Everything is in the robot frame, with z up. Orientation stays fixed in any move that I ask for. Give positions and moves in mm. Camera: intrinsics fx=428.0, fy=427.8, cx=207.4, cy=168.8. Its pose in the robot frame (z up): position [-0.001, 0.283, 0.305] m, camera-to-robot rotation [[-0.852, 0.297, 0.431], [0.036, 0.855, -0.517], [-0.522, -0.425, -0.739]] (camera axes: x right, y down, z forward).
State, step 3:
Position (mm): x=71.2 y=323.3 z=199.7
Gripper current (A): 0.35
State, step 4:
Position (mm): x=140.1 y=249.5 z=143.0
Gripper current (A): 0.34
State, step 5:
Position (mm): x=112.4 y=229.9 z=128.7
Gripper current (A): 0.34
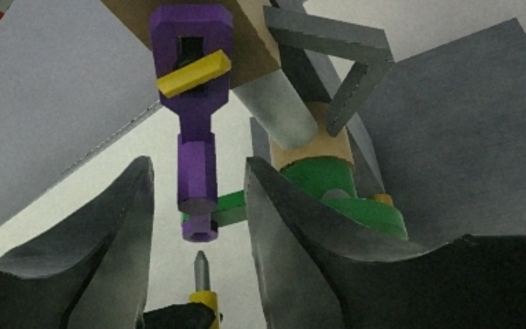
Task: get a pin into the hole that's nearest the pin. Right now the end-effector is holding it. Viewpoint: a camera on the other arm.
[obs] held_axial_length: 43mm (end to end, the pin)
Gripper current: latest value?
0.34 A

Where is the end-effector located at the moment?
x=112.4 y=229.9 z=128.7
